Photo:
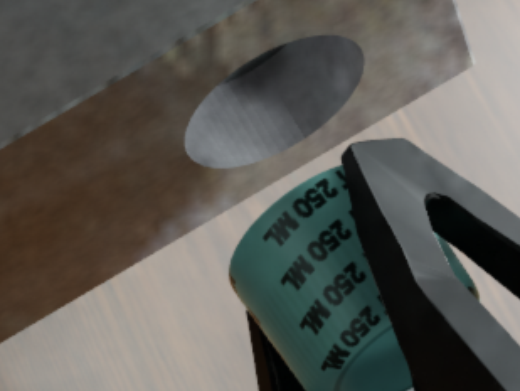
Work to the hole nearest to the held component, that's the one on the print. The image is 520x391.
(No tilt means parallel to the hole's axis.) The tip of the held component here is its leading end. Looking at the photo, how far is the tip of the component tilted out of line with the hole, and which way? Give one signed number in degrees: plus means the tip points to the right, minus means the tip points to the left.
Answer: -3.5°
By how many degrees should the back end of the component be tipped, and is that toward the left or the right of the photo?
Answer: 3.5°, toward the left.
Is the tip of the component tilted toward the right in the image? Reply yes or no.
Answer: no
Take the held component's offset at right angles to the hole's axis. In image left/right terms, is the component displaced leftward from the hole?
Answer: Yes
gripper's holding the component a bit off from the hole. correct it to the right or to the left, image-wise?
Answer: to the right
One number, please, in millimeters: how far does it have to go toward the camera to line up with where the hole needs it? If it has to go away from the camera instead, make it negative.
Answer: +1.2 mm
